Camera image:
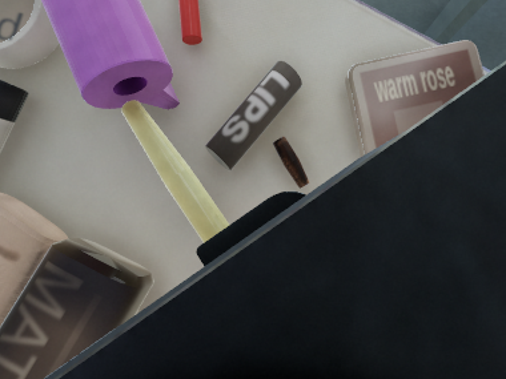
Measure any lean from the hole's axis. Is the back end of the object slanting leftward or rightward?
It slants rightward.

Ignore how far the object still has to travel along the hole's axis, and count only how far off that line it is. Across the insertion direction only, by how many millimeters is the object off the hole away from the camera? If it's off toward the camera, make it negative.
+2.0 mm

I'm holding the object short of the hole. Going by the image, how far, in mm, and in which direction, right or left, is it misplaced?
3.1 mm, left

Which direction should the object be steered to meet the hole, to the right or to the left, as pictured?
It should be steered to the right.

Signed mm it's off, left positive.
3.1 mm
